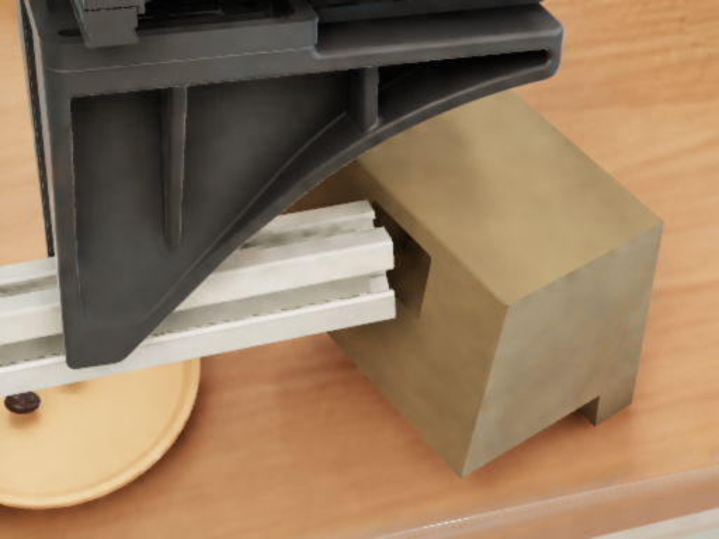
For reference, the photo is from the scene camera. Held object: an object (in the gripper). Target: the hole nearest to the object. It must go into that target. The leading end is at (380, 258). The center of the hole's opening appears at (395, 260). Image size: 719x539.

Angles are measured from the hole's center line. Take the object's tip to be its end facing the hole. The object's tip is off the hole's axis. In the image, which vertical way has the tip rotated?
Down
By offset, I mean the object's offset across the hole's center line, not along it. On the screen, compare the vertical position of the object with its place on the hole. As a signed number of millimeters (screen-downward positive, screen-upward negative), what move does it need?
+2 mm
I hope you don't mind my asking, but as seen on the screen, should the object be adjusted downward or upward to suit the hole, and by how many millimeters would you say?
Downward, 2 mm
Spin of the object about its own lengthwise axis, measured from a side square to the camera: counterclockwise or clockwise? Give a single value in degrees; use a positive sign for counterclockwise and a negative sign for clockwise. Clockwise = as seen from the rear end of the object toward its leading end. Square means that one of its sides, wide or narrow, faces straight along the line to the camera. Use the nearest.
-33
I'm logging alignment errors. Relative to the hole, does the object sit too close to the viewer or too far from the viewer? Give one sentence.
It sits too close to the viewer.
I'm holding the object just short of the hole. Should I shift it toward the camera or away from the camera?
I should shift it away from the camera.
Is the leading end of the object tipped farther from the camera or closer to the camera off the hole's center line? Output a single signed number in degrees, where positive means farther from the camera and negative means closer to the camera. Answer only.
-15
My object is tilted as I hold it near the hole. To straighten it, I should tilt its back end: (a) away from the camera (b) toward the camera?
b
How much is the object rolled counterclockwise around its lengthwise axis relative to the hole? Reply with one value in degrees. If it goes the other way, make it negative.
18
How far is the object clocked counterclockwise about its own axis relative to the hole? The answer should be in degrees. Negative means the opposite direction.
18
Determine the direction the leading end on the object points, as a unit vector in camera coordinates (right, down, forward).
[0.96, -0.18, 0.22]
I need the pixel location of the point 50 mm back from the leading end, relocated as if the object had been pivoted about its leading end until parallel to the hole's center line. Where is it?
(199, 346)
